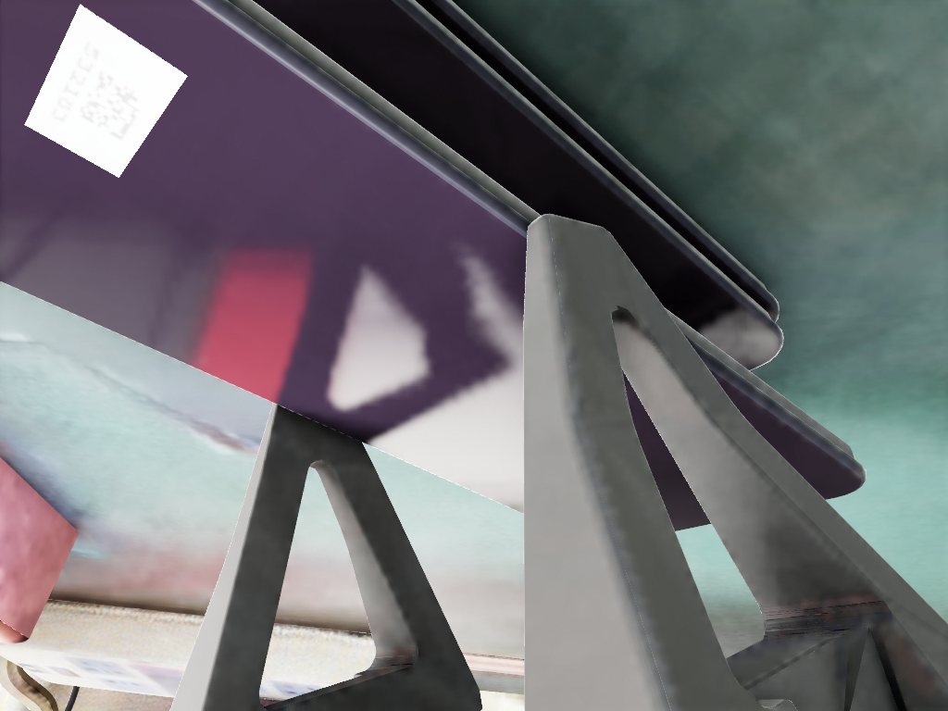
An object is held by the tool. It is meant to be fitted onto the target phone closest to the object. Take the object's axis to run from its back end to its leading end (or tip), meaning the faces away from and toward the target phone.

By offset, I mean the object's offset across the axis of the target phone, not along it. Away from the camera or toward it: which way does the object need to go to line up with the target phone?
away
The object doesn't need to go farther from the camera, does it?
Yes, it does.
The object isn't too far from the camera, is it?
No, it isn't.
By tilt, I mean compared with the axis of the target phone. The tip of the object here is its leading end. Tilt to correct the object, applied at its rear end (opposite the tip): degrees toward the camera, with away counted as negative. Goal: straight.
5.7°
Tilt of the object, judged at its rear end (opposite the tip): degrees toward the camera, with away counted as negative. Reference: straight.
-5.7°
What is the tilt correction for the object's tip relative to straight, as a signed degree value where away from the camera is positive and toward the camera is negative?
+5.7°
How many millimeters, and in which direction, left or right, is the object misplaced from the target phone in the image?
11 mm, right
